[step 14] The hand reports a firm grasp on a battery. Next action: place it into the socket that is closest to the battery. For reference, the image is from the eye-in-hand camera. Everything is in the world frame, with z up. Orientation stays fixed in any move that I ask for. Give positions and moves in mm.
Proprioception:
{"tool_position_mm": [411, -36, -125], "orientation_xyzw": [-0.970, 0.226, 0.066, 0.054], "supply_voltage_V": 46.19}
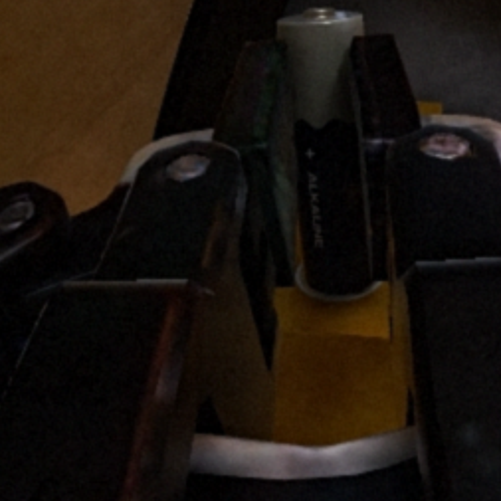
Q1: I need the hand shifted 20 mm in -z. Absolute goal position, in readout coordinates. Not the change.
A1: [411, -36, -145]
